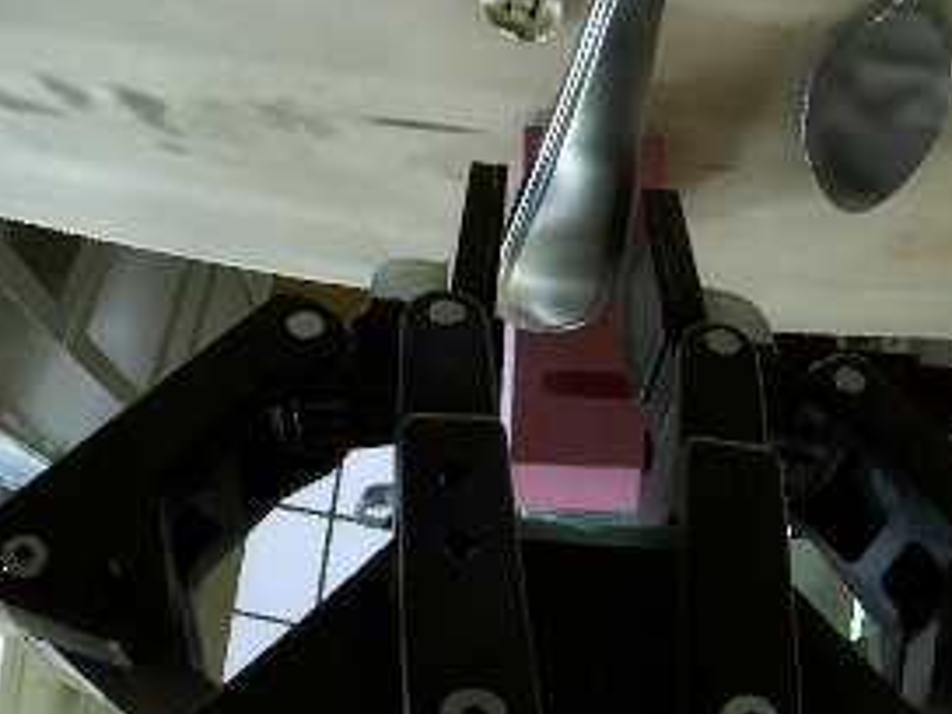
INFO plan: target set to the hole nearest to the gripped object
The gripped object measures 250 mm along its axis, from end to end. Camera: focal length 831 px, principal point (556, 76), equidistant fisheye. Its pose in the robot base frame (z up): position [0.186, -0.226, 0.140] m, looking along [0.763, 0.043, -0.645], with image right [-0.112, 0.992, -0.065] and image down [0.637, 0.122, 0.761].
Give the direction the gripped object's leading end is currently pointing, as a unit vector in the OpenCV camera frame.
[-0.16, 0.76, 0.63]
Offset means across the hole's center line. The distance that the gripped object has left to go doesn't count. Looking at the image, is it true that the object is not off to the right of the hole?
Yes
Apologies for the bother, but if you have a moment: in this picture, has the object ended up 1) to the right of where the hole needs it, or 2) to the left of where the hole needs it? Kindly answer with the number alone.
2
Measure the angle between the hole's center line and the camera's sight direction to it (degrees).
21 degrees
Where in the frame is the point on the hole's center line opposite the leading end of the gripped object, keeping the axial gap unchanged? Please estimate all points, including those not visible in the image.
(611, 351)
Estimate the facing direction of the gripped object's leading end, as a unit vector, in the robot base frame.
[0.98, -0.04, 0.18]
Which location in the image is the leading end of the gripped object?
(540, 326)
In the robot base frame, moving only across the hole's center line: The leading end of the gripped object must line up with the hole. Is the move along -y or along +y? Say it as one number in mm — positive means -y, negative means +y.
-15
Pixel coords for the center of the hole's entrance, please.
(595, 384)
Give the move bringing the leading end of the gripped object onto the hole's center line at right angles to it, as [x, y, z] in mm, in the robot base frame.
[0.0, 15.4, 4.3]
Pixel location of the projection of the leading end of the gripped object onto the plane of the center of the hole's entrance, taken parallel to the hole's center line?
(531, 361)
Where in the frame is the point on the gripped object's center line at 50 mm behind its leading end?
(583, 164)
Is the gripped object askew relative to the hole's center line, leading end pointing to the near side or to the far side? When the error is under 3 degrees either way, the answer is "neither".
near side
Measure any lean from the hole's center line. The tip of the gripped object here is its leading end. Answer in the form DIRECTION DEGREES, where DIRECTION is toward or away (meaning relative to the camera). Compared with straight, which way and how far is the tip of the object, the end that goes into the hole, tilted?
toward 10
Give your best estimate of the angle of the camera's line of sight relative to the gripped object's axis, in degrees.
34 degrees
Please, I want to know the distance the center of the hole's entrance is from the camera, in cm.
19.8 cm
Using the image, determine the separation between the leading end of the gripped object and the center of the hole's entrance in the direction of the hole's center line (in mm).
22 mm
